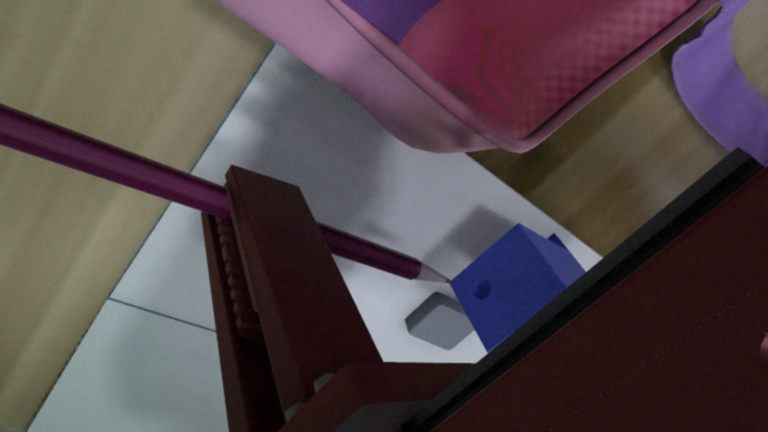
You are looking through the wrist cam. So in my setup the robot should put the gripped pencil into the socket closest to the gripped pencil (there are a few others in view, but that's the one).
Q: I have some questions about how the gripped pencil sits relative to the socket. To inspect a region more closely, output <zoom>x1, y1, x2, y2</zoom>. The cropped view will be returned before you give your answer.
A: <zoom>370, 240, 490, 360</zoom>
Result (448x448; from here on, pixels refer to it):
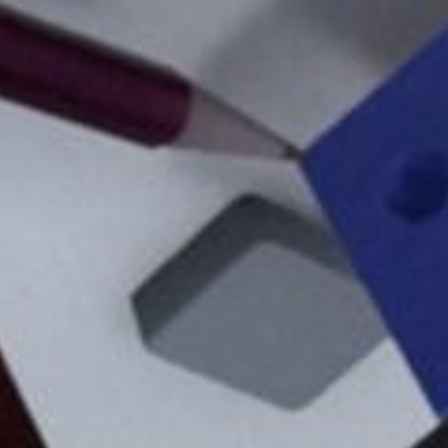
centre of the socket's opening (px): (417, 182)
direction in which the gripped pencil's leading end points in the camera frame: [0.75, 0.32, 0.58]
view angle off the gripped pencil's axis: 43 deg
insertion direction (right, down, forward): [0.68, 0.28, 0.68]
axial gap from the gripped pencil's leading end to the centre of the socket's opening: 22.0 mm
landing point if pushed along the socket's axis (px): (416, 193)
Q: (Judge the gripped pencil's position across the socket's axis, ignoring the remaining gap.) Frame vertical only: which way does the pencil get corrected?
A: Toward the top
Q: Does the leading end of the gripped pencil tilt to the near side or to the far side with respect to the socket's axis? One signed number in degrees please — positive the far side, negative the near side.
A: -7
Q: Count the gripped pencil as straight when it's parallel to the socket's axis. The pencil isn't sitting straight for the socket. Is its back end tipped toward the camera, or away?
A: Away
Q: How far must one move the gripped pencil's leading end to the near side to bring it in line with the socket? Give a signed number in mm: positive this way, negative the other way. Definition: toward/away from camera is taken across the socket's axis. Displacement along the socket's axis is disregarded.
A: -0.3
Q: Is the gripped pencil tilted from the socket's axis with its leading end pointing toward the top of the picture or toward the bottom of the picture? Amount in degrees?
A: down, 1 deg
